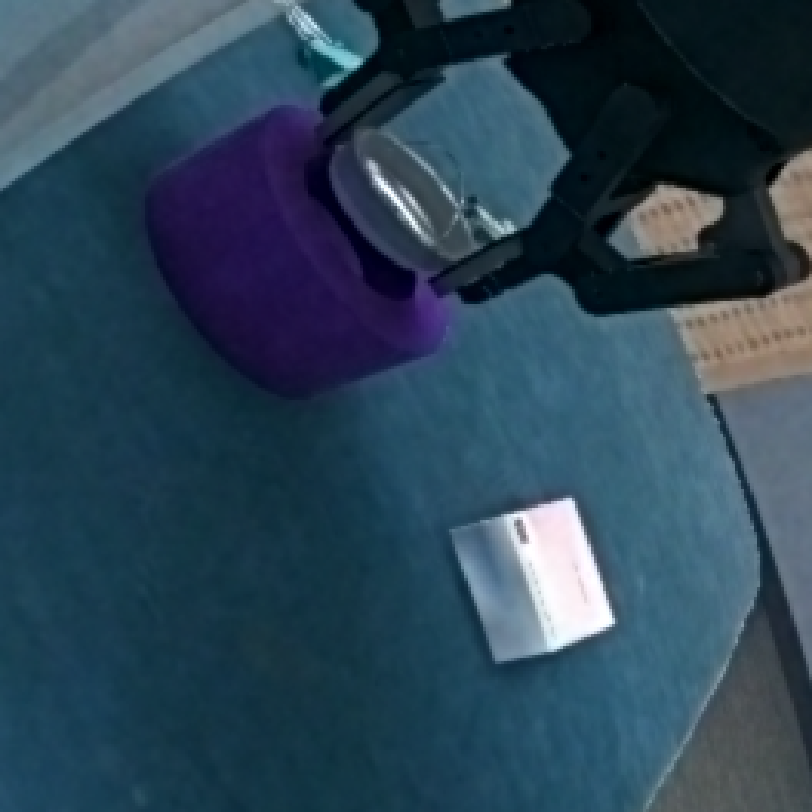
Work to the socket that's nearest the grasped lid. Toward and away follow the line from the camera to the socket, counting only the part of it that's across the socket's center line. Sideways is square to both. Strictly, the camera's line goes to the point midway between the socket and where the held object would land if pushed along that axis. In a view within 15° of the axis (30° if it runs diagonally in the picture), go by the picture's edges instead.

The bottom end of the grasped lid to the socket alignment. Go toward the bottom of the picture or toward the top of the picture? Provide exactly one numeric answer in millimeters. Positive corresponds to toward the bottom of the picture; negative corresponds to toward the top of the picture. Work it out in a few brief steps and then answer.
Leading end at (377,216), socket at (363,225)
Gap along the axis ≈ 5.3 mm
Pushed straight in, it lands at (362,222)
Its miss has a component of 3.1 px toward the top of the picture
Scale that way ≈ 3.24 px/mm
Offset = 3.1 / 3.24 = 1.0 mm
Answer: +1.0
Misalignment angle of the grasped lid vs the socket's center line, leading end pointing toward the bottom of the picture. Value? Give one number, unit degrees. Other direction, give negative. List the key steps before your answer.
Leading end at (377,216)
30 mm back along its center line: (458,169)
If it were straight, that would be at (465,180)
The difference has a component of 12.9 px toward the top of the picture
At about 3.39 px/mm, that's 12.9 / 3.39 = 3.8 mm
Its tail end leans asin(3.8 / 30) = 7° that way, so its leading end points toward the bottom of the picture
Answer: +7
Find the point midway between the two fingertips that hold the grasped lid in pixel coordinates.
(403,202)
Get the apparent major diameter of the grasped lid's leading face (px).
141 px
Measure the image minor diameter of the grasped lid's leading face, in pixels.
49 px
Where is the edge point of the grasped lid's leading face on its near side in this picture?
(353,226)
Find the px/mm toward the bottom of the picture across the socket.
3.2
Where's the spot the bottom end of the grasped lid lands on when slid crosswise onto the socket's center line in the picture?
(378,219)
